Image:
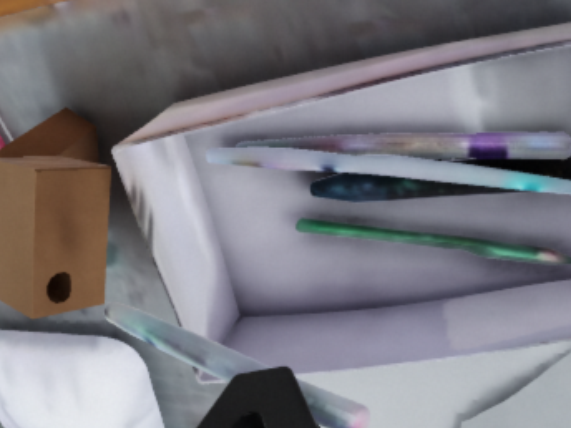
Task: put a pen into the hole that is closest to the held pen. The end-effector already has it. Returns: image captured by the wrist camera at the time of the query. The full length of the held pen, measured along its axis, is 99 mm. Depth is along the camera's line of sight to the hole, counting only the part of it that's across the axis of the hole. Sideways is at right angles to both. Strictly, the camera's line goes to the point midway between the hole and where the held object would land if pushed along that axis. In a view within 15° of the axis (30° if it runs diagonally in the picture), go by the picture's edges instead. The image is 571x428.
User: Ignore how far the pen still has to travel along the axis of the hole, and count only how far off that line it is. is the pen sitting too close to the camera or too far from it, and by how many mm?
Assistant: too far from the camera, 3.1 mm
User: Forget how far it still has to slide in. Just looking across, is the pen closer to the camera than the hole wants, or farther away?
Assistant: farther away
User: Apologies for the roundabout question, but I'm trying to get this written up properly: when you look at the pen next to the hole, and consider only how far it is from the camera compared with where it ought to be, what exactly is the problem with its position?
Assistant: It's too far from the camera
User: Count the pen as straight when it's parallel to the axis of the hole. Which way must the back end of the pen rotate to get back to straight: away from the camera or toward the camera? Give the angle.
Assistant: Away from the camera, 5.5°
